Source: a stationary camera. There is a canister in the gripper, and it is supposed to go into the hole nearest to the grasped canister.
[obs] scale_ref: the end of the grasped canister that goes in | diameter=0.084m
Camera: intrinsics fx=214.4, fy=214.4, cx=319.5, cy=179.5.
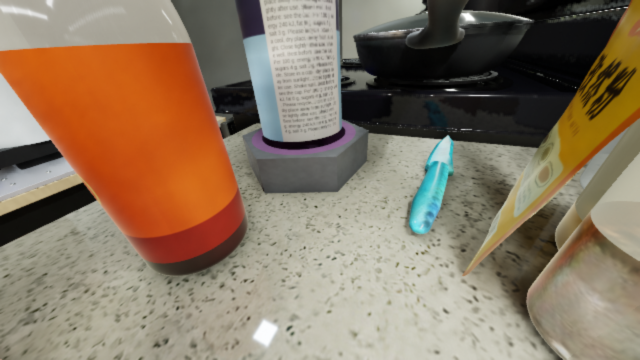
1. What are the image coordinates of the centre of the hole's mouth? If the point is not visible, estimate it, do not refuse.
x=303, y=132
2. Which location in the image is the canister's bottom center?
x=302, y=128
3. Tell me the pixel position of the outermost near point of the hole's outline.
x=305, y=149
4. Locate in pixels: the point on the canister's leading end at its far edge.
x=301, y=119
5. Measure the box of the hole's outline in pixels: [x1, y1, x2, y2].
[262, 120, 345, 149]
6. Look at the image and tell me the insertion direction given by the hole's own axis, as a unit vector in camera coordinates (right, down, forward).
[0.06, 0.85, 0.53]
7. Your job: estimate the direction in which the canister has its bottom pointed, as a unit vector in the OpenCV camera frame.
[0.07, 0.87, 0.49]
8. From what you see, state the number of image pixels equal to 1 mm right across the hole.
0.9
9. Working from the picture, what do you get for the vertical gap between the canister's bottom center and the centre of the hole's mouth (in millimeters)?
4.1
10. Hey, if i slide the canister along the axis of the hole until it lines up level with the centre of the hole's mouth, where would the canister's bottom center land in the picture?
x=303, y=132
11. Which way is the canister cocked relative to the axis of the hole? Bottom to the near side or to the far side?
Near side
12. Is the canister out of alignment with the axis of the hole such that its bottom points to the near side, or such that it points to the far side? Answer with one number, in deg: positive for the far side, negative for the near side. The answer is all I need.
-2.6
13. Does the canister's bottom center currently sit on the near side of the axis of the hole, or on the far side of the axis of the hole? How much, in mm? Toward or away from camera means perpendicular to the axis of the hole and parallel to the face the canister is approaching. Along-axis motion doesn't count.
Hard to tell from this view: somewhere between 1.0 mm to the near side and 13.0 mm to the far side. A closer look or another angle would help.
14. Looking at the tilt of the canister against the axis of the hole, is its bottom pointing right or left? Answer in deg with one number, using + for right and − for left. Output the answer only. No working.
0.2
